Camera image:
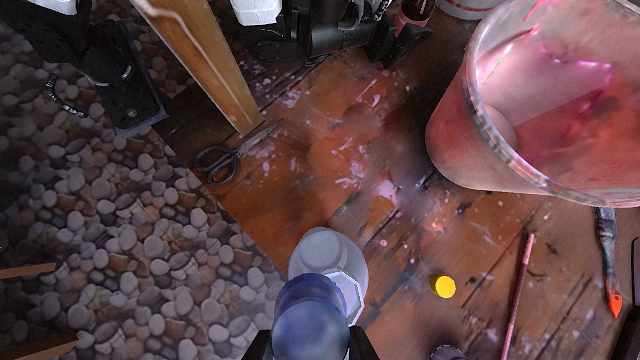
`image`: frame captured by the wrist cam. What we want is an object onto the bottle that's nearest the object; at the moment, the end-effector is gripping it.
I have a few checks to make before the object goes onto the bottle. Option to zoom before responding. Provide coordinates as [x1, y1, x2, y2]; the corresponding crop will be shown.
[230, 160, 430, 360]
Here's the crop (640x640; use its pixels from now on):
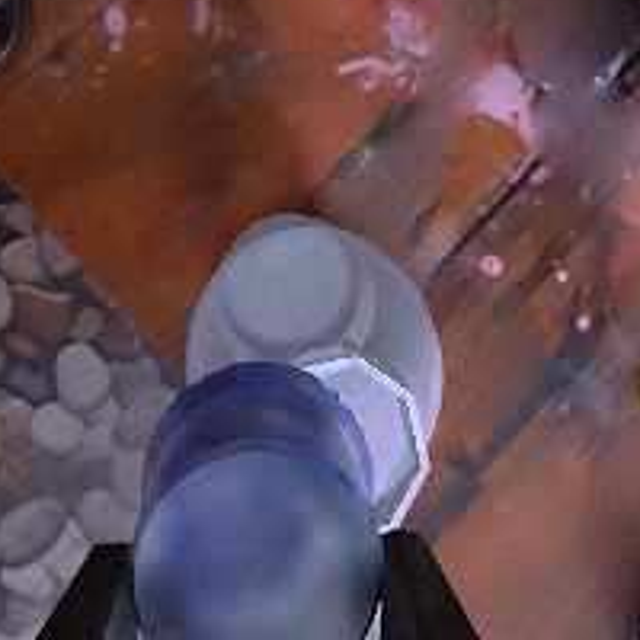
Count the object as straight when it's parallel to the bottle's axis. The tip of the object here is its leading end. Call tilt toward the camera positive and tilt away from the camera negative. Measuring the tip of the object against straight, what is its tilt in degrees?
+9°
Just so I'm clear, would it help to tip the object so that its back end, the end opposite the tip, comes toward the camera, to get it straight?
Yes
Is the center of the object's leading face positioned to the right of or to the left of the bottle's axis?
Left
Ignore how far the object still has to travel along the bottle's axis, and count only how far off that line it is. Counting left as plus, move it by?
-13 mm
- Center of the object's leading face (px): (258, 477)
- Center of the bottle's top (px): (341, 450)
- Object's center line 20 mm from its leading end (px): (256, 576)
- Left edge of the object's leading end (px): (144, 496)
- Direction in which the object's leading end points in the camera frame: [-0.03, 0.04, 1.00]
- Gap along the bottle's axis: 5 mm
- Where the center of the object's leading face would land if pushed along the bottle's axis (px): (258, 464)
